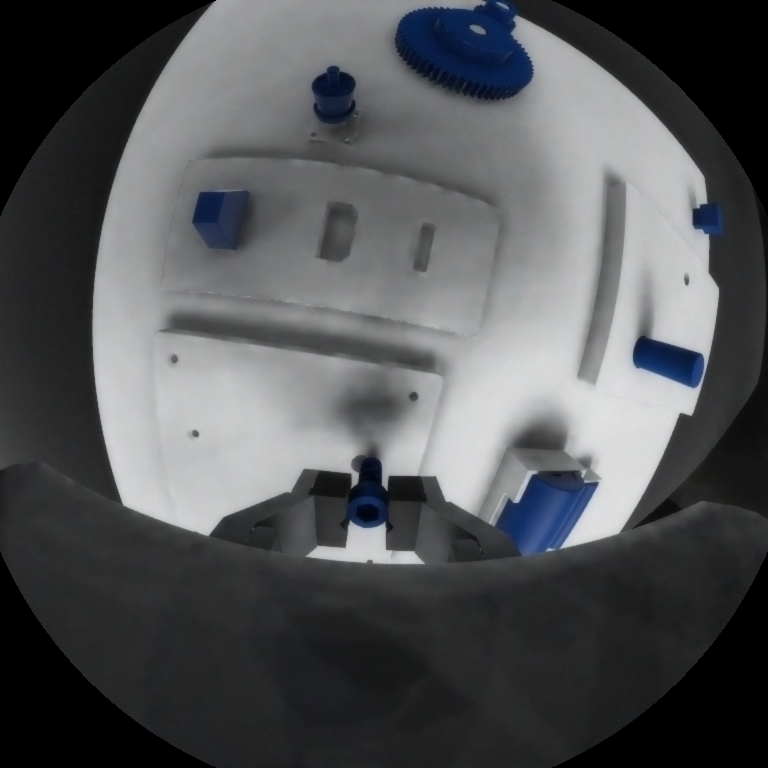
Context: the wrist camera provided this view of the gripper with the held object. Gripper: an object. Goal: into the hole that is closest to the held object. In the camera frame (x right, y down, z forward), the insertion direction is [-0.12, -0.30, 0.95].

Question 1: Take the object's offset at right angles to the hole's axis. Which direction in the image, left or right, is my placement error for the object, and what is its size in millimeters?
Right, 3 mm

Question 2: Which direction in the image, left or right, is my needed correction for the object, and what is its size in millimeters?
Left, 3 mm

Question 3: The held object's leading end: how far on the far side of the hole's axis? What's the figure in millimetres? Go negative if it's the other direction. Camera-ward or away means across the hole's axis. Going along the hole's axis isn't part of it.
-1

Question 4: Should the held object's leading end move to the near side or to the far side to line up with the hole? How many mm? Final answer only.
1 mm to the far side

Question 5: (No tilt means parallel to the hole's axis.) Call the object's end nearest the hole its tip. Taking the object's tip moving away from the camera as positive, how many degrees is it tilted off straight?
4.5°

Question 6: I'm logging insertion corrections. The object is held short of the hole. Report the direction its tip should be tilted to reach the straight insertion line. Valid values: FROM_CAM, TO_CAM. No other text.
TO_CAM

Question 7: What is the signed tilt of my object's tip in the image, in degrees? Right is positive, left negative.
6.4°

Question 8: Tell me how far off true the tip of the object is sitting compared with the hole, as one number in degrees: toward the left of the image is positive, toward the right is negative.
-6.4°
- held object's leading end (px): [371, 465]
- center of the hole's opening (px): [361, 464]
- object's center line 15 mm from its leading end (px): [369, 488]
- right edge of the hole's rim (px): [372, 463]
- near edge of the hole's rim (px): [360, 455]
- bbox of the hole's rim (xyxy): [351, 455, 372, 472]
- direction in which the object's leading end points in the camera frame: [0.00, -0.23, 0.97]
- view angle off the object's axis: 29.7°
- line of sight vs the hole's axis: 33.2°
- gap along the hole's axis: 3 mm
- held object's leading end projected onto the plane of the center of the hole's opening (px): [370, 461]
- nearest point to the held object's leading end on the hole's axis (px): [362, 468]
